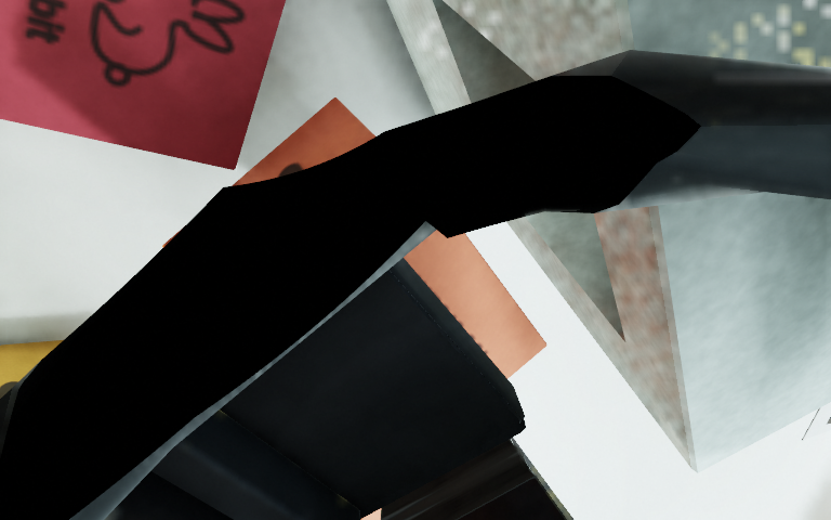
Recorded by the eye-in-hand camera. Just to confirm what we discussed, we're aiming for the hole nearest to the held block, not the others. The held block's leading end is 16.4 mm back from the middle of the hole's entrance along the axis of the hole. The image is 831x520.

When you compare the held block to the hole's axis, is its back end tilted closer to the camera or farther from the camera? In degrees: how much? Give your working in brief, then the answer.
If it were straight, the held block would be seen about 87° from end-on
It's seen about 87° from end-on
Its back end leans 87 - 87 = 0°
Answer: 0°
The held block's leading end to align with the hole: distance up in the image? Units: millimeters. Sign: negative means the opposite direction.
1.6
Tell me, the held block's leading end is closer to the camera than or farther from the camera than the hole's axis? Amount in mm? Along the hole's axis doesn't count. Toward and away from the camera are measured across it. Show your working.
Leading end at (440, 219), hole at (525, 163)
Gap along the axis ≈ 16.4 mm
Pushed straight in, it lands at (509, 181)
Its miss has a component of 23.1 px farther from the camera
Scale that way ≈ 0.97 px/mm
Offset = 23.1 / 0.97 = 23.8 mm
Answer: 23.8 mm farther
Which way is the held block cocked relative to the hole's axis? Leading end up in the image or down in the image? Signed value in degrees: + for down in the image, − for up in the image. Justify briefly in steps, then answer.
Leading end at (440, 219)
10 mm back along its center line: (404, 250)
If it were straight, that would be at (399, 242)
The difference has a component of 9.6 px down in the image
At about 4.72 px/mm, that's 9.6 / 4.72 = 2.0 mm
Its back end leans asin(2.0 / 10) = 12° that way, so its leading end points up in the image
Answer: -12
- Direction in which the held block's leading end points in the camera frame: [0.76, -0.65, -0.01]
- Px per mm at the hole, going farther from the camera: 1.2
